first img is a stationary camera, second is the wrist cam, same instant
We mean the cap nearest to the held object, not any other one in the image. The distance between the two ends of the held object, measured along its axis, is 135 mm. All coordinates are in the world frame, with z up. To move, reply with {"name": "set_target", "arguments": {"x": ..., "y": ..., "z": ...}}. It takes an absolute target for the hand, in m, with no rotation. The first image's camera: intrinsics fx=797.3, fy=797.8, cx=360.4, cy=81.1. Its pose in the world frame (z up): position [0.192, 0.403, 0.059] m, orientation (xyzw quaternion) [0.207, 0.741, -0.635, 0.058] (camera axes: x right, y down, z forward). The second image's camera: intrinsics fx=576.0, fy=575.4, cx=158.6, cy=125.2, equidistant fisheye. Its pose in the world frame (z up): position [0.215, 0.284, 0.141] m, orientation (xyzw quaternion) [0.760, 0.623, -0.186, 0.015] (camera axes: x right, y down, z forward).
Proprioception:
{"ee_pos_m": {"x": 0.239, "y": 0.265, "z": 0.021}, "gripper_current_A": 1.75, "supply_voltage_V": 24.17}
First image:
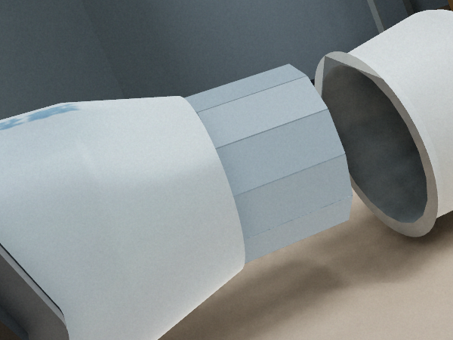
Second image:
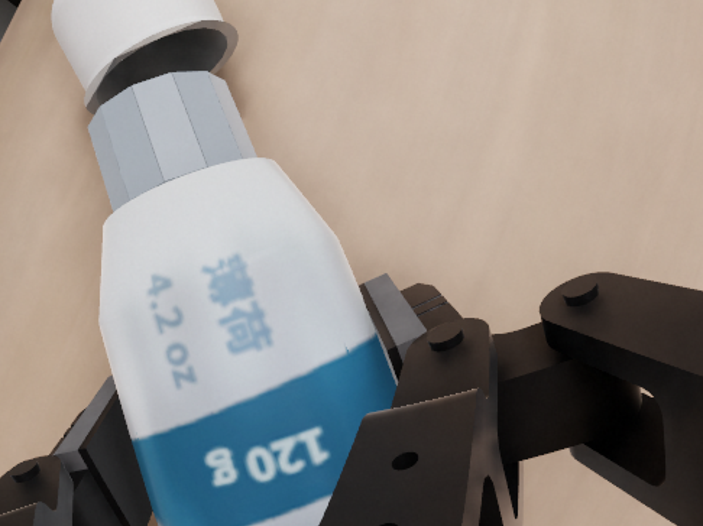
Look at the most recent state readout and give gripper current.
1.75 A

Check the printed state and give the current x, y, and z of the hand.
{"x": 0.239, "y": 0.265, "z": 0.021}

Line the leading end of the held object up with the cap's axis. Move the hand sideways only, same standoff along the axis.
{"name": "set_target", "arguments": {"x": 0.238, "y": 0.269, "z": 0.017}}
